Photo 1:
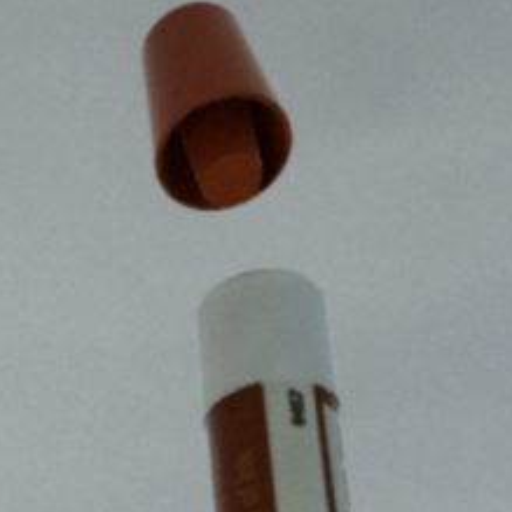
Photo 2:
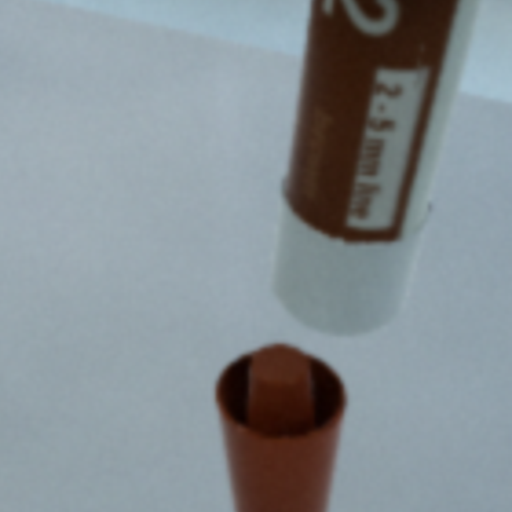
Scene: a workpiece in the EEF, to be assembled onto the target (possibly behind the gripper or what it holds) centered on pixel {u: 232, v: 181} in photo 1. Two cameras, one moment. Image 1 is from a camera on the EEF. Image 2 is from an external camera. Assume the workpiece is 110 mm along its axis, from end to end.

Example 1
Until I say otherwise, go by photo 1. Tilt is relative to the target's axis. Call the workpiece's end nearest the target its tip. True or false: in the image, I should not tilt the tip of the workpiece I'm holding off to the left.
False

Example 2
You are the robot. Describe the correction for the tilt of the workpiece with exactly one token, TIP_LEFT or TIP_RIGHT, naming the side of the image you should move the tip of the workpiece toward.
TIP_LEFT

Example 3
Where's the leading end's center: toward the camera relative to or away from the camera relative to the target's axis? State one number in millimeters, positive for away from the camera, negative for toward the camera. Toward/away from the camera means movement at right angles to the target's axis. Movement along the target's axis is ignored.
8

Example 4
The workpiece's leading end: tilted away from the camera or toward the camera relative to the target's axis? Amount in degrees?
8 degrees toward

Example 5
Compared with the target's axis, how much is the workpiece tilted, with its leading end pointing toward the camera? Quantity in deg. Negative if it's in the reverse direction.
8
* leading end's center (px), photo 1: (259, 308)
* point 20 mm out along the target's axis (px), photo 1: (263, 286)
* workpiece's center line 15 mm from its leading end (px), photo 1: (270, 405)
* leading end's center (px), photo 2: (336, 286)
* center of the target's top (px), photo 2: (280, 362)
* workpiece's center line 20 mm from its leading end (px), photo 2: (358, 172)
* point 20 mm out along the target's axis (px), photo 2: (279, 247)
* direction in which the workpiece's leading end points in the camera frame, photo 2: [0.01, 0.79, 0.61]
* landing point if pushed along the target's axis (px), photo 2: (334, 378)
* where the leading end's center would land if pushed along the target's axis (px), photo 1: (235, 228)
